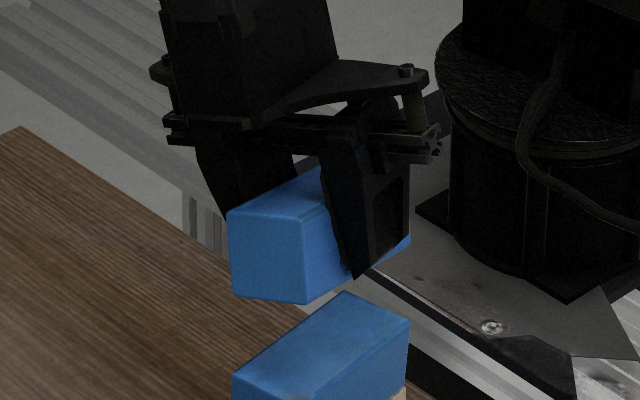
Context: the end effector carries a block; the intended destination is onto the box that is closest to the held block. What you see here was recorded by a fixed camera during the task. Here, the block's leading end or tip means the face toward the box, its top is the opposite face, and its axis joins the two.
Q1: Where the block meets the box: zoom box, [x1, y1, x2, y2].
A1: [160, 80, 480, 400]
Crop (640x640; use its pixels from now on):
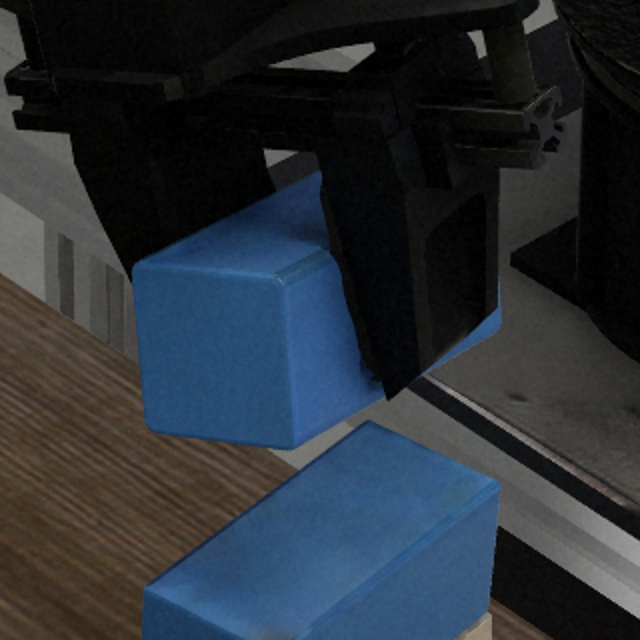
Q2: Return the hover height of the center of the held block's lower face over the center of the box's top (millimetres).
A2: 31
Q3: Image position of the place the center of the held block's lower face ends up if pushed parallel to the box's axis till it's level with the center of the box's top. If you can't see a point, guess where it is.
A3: (323, 532)
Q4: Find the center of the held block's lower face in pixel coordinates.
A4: (327, 383)
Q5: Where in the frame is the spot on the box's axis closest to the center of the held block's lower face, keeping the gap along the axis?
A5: (329, 382)
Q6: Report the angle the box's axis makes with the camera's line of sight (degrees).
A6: 50.7
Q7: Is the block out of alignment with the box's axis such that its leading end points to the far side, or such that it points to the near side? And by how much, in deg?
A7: 18.6° to the near side
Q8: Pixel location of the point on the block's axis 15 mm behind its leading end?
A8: (317, 295)
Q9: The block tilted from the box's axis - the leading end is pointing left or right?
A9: Right
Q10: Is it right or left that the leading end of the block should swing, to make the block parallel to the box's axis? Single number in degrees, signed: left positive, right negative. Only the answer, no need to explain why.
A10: 7.4
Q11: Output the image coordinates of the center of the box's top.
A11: (325, 531)
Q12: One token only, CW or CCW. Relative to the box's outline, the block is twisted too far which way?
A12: CCW
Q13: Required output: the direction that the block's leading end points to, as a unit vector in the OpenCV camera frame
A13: [0.11, 0.95, 0.29]
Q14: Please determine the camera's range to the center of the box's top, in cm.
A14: 74.9 cm
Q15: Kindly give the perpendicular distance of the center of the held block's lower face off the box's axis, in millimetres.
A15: 0
